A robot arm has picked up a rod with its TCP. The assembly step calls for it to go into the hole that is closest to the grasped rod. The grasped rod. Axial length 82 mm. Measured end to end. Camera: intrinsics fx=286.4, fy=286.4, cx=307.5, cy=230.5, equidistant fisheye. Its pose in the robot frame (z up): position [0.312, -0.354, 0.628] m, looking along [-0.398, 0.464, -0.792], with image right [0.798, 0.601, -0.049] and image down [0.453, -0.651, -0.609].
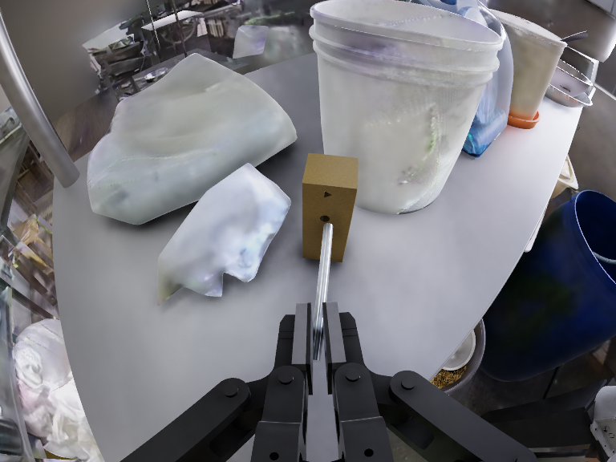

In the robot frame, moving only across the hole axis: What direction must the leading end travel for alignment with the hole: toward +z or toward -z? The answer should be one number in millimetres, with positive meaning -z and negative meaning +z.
1.9
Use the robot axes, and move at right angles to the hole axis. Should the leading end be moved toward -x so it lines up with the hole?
yes
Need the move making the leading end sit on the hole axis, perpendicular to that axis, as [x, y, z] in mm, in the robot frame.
[-2.5, -1.4, -1.9]
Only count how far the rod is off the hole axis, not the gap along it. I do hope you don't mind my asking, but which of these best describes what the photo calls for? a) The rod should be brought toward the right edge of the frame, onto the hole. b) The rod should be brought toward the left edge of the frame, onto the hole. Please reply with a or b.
b
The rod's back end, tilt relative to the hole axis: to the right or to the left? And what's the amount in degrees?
right, 1°
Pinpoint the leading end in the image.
(328, 226)
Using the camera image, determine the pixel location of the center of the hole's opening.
(324, 218)
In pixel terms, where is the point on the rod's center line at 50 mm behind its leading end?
(321, 301)
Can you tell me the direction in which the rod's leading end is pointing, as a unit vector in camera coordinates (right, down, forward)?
[0.11, -0.79, 0.60]
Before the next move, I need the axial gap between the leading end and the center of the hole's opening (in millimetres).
7.2 mm
